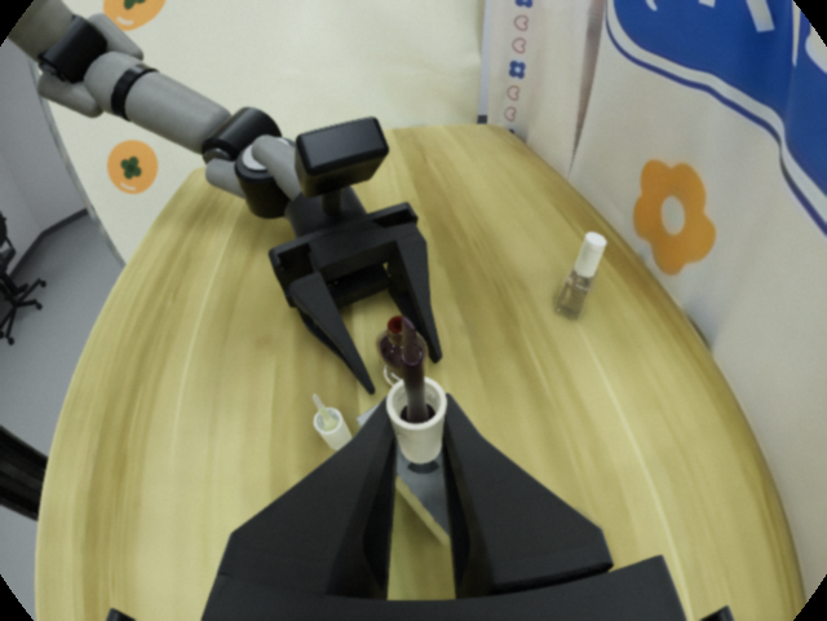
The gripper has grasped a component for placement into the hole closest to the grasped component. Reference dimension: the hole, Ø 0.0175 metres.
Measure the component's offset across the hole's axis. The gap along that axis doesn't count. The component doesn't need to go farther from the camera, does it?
No, it doesn't.
